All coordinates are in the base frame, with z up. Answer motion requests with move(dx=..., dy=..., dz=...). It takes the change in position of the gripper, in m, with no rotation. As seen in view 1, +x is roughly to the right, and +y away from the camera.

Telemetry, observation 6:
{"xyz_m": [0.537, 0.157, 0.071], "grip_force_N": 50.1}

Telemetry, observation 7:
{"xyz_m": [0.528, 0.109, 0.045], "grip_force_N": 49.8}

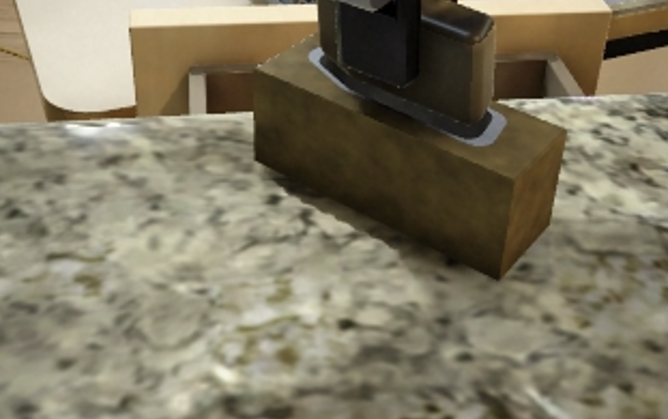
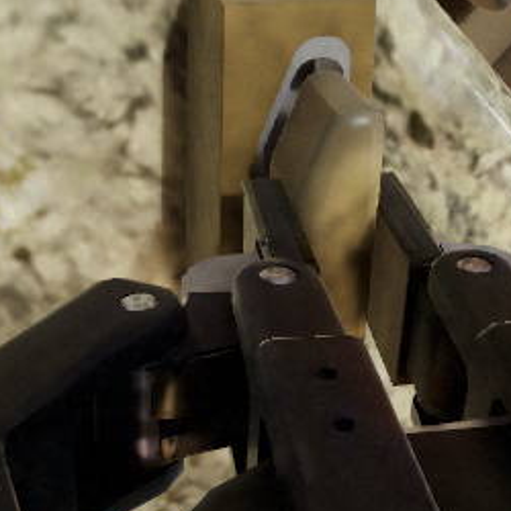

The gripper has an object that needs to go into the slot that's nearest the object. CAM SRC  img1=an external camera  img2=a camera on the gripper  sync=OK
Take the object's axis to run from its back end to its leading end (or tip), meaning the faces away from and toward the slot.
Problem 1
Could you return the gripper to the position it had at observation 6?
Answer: move(dx=0.009, dy=0.048, dz=0.026)

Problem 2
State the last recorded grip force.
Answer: 49.8 N

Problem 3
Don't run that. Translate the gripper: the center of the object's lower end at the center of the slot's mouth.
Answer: move(dx=0.000, dy=0.000, dz=-0.003)
